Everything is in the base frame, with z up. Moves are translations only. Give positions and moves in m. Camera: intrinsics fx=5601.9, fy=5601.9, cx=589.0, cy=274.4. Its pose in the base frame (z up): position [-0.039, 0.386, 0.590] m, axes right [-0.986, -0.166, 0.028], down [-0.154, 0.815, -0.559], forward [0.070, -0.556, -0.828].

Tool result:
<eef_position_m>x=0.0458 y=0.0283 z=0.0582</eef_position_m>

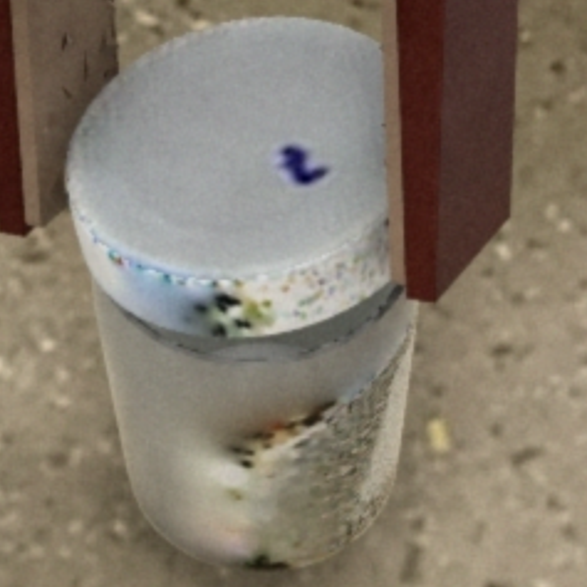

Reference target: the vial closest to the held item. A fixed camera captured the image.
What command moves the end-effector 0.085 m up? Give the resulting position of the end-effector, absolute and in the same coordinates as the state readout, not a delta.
x=0.0458 y=0.0283 z=0.1432
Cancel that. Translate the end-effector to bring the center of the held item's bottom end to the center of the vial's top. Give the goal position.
x=0.0468 y=0.0278 z=0.0528
